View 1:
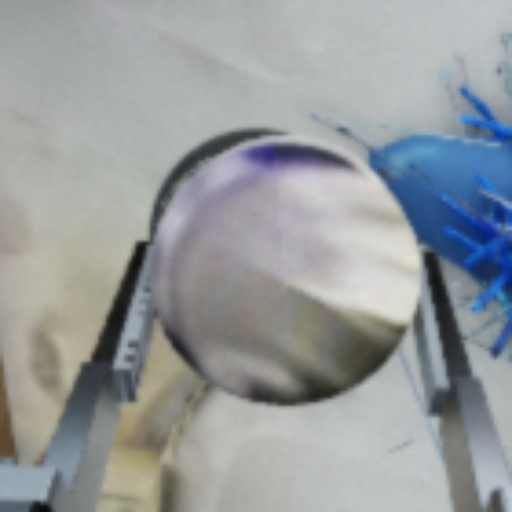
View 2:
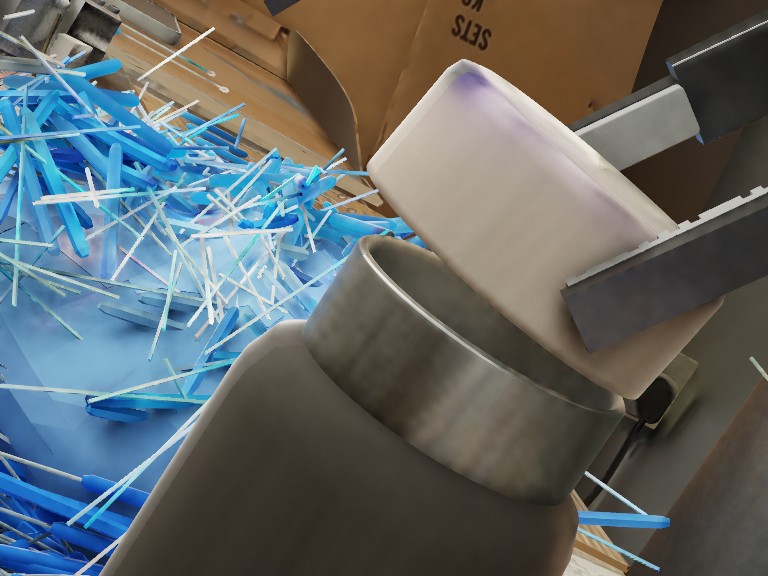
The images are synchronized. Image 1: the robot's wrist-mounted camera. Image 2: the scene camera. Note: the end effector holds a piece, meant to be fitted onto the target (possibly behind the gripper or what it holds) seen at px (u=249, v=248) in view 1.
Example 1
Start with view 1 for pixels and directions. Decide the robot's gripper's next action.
Swing the piece's tail end 8° up in the image, pivoting on its leading end. Shift the piece 11.0 mm left. Then slide it straight on.
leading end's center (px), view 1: (286, 254)
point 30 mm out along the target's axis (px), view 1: (241, 262)
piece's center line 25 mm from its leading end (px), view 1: (283, 280)
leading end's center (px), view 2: (503, 278)
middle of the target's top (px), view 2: (495, 320)
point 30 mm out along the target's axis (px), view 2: (583, 187)
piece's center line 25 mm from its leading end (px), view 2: (589, 179)
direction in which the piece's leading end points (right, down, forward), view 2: [-0.64, 0.75, 0.19]
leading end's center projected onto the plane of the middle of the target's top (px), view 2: (487, 302)
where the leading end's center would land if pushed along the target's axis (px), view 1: (287, 252)

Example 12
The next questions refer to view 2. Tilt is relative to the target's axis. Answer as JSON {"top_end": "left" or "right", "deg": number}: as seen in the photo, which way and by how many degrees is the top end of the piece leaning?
{"top_end": "right", "deg": 8}

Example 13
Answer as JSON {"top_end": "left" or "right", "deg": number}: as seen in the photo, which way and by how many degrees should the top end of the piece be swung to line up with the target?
{"top_end": "left", "deg": 8}

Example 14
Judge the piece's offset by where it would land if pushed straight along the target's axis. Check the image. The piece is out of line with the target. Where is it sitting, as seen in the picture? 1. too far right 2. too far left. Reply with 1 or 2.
2

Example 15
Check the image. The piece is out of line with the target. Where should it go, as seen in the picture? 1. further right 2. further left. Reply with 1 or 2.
1
